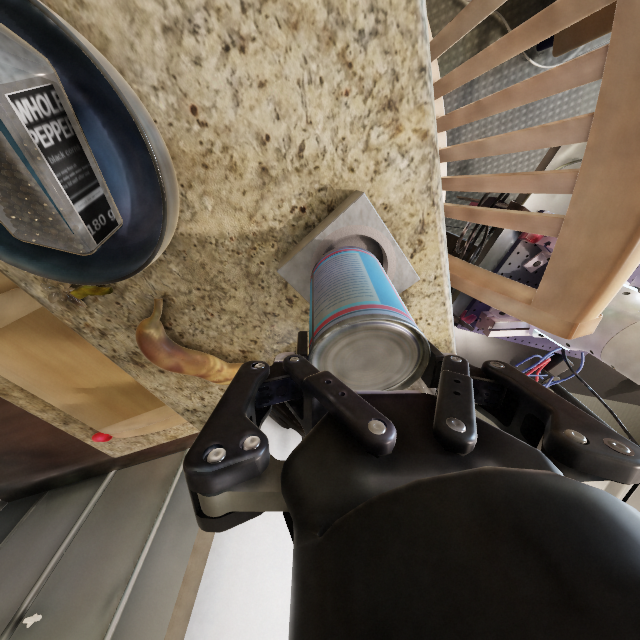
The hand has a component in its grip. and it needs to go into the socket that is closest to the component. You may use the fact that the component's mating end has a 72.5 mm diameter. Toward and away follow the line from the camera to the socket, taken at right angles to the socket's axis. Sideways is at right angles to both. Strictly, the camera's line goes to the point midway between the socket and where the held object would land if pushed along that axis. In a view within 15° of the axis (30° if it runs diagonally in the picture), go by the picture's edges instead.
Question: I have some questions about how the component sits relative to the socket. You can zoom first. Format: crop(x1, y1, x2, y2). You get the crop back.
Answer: crop(210, 160, 440, 390)
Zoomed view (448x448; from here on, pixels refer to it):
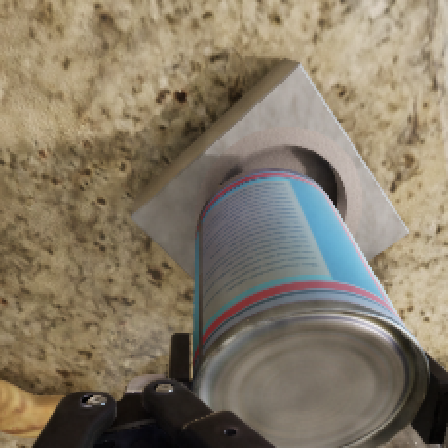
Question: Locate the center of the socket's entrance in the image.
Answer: (278, 215)
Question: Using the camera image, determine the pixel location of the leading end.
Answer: (265, 235)
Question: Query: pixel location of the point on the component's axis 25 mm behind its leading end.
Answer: (271, 260)
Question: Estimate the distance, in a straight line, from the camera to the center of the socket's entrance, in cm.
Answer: 24.9 cm
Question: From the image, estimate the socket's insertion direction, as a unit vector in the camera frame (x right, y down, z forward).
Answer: [-0.05, -0.54, 0.84]
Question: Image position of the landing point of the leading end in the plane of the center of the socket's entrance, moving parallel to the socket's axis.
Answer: (260, 223)
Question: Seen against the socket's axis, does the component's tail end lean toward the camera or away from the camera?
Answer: Away
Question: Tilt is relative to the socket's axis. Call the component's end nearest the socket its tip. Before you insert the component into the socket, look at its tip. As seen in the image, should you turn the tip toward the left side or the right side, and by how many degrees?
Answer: The left side, 3.0 degrees
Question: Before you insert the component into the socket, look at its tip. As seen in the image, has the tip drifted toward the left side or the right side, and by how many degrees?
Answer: The right side, 3.0 degrees
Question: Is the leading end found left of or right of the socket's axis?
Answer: Left
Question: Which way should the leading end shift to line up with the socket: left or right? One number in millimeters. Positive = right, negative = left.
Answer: 10.6
